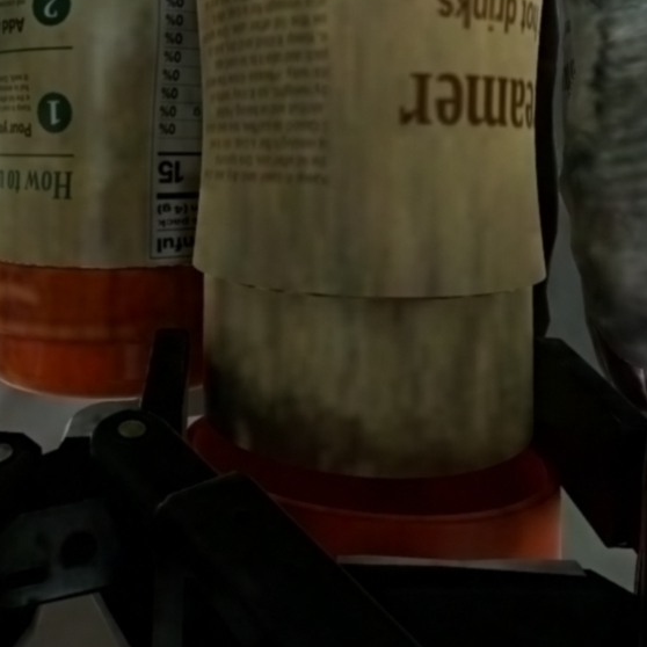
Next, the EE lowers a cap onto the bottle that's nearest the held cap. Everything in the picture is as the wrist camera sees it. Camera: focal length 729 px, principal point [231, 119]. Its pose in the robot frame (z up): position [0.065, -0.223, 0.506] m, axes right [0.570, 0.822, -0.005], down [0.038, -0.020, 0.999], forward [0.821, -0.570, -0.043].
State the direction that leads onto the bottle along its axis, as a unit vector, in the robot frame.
[0.00, 0.00, -1.00]
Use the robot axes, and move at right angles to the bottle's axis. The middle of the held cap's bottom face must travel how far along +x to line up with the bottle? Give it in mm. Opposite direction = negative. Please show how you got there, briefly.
Move right ≈ 0.1 mm, along [0.42, 0.91, 0.00]
Move to the far side ≈ 6.4 mm, along [0.91, -0.42, 0.00]
x: 0.1 × 0.42 + 6.4 × 0.91 = 5.9 mm
=> 5.9
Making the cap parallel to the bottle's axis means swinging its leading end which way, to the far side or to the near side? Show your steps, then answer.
Leading end at [363, 442]
20 mm back along its center line: [360, 546]
If it were straight, that would be at [363, 542]
The difference has a component of 4.3 px to the near side
At about 2.61 px/mm, that's 4.3 / 2.61 = 1.6 mm
Its rear end leans asin(1.6 / 20) = 5° that way, so its leading end points to the far side
=> near side
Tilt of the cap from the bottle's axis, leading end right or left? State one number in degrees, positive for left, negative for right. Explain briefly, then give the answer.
Leading end at [363, 442]
20 mm back along its center line: [360, 546]
If it were straight, that would be at [363, 542]
The difference has a component of 2.4 px left
At about 5.02 px/mm, that's 2.4 / 5.02 = 0.5 mm
Its rear end leans asin(0.5 / 20) = 1° that way, so its leading end points right
=> -1
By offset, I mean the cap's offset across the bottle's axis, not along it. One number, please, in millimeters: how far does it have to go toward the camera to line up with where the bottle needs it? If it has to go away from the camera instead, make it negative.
-6.4 mm
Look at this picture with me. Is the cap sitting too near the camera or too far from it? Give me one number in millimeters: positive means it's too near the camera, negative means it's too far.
+6.4 mm
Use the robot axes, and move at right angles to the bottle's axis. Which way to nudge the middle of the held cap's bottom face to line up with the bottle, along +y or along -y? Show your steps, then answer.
Move right ≈ 0.1 mm, along [0.42, 0.91, 0.00]
Move to the far side ≈ 6.4 mm, along [0.91, -0.42, 0.00]
y: 0.1 × 0.91 + 6.4 × -0.42 = -2.6 mm
=> -y
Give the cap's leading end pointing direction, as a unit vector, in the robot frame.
[0.08, -0.01, -1.00]
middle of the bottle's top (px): [363, 406]
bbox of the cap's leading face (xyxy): [182, 395, 559, 521]
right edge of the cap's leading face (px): [558, 462]
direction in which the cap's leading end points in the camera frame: [0.04, -0.99, 0.12]
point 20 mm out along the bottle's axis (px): [363, 501]
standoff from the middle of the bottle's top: 5.2 mm
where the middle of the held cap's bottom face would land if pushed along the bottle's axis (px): [363, 417]
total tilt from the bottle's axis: 5°
